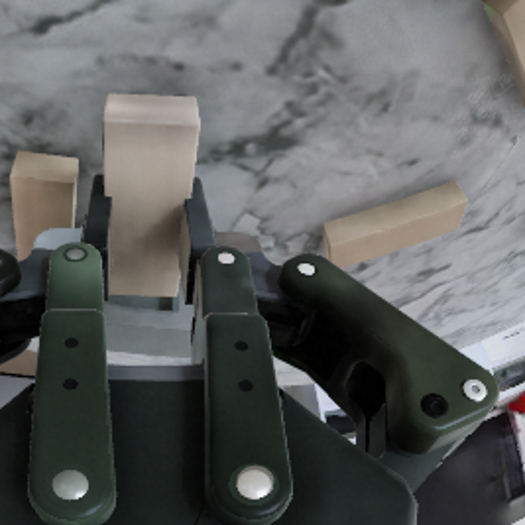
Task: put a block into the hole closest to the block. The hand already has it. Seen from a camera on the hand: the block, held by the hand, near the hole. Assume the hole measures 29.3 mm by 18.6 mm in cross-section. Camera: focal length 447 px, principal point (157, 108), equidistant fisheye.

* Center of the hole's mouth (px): (144, 289)
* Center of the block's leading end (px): (143, 281)
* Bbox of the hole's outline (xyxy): [106, 266, 179, 312]
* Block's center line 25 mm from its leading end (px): (145, 236)
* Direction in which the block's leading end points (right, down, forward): [-0.05, 0.86, 0.51]
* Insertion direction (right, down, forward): [-0.18, 0.80, 0.58]
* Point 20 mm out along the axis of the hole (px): (152, 262)
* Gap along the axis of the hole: 16.0 mm
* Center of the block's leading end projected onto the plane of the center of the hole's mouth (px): (136, 301)

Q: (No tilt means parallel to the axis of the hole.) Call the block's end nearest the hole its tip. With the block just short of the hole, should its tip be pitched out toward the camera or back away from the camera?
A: Back away from the camera

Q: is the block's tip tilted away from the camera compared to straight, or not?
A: no

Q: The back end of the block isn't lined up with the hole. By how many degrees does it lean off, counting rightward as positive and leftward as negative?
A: -9°

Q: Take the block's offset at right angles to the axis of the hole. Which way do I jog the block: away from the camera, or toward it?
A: away

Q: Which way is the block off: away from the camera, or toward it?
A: toward

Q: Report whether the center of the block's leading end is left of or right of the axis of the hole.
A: Left
